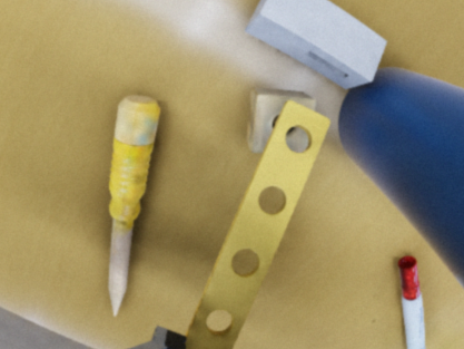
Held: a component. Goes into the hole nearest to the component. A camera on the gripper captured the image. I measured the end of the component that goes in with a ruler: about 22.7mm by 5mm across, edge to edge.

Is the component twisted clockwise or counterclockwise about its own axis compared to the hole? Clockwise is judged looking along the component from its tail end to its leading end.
counterclockwise
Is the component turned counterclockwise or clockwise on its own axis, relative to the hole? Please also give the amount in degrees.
6.5 degrees counterclockwise
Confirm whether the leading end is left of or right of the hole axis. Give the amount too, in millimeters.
0 mm
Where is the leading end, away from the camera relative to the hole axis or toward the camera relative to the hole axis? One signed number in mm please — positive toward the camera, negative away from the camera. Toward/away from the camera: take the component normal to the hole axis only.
6
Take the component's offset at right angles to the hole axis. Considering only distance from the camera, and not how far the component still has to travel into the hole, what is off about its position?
It is too close to the camera
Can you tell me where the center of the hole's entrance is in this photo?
(327, 64)
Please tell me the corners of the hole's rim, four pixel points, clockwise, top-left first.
(304, 54), (310, 51), (349, 75), (343, 78)
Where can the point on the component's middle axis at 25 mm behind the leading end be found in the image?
(288, 157)
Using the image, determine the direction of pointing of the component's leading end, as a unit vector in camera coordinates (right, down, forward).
[0.40, -0.91, -0.09]
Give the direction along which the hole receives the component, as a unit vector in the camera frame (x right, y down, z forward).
[0.39, -0.91, -0.10]
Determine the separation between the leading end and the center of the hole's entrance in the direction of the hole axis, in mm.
28
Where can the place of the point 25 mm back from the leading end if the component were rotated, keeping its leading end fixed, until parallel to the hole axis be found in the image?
(288, 158)
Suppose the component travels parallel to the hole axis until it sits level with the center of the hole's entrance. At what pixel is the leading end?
(330, 60)
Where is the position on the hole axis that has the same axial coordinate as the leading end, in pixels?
(307, 112)
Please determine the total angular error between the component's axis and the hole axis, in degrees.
0.9
